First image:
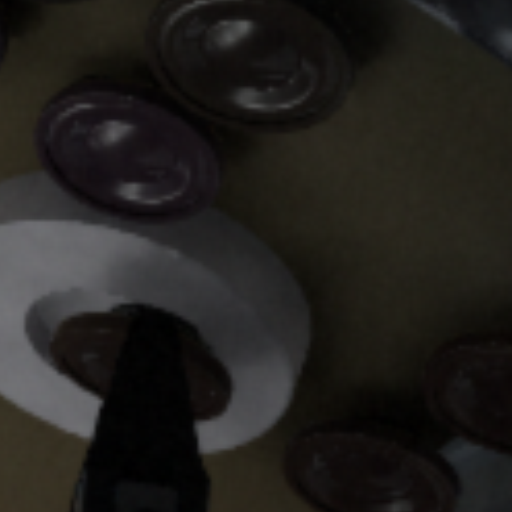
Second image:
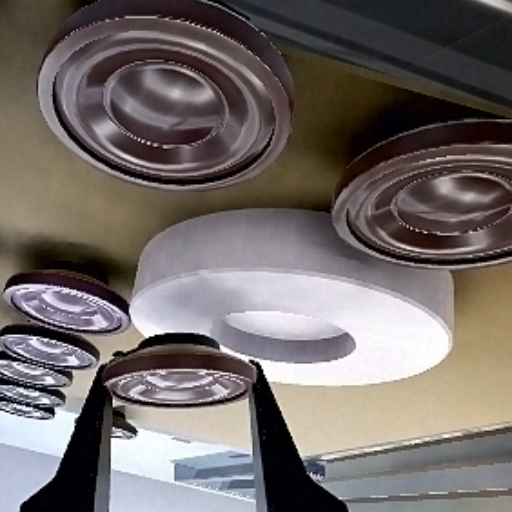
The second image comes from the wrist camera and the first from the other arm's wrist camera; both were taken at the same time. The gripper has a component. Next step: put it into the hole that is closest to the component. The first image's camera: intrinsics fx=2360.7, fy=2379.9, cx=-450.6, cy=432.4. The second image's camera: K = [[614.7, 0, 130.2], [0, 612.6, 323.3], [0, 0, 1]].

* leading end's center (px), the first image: [156, 327]
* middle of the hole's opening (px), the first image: [107, 345]
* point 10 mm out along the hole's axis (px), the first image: [90, 386]
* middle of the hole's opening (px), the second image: [279, 339]
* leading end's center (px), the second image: [178, 344]
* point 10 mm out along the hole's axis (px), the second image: [274, 381]
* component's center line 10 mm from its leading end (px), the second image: [179, 389]
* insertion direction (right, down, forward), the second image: [0.19, -0.92, 0.33]
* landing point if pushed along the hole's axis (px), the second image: [183, 314]
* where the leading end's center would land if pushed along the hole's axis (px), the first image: [169, 295]

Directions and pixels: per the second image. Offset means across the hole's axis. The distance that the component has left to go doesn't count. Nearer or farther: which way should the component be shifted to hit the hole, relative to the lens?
Farther

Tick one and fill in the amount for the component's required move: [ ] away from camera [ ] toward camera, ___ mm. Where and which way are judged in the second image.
Away from camera, 7.7 mm

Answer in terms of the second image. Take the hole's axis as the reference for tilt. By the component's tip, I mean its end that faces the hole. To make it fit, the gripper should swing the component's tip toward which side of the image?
Right

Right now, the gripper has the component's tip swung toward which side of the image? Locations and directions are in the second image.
Left
